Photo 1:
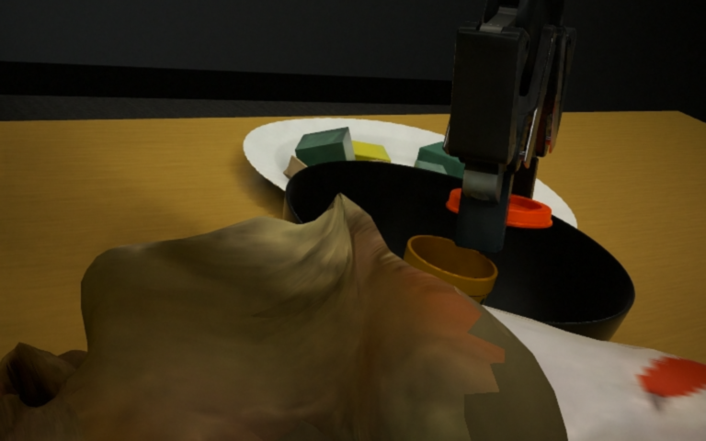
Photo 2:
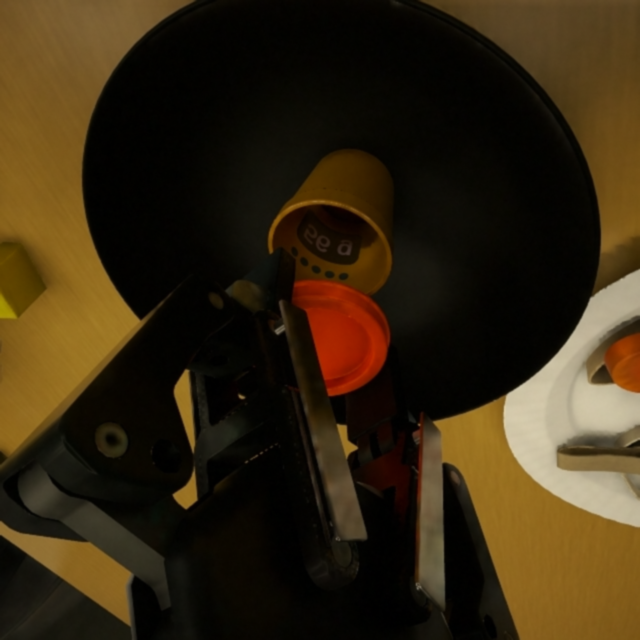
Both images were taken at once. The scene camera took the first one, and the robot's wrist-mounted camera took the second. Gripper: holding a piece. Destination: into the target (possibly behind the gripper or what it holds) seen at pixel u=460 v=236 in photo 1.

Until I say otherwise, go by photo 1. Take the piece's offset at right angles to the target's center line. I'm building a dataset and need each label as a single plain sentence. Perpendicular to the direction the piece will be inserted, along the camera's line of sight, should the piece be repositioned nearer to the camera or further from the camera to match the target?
It should be repositioned nearer to the camera.
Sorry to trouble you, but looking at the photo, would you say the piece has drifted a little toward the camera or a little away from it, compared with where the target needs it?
away
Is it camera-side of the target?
No.
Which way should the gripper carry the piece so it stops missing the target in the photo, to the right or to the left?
It should carry it to the left.
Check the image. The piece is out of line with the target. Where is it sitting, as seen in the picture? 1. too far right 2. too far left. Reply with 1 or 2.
1
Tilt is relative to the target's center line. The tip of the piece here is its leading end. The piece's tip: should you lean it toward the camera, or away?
away
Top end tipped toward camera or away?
away
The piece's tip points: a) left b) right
b
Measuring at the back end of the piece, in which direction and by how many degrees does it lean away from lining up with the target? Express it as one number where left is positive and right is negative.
+6.2°
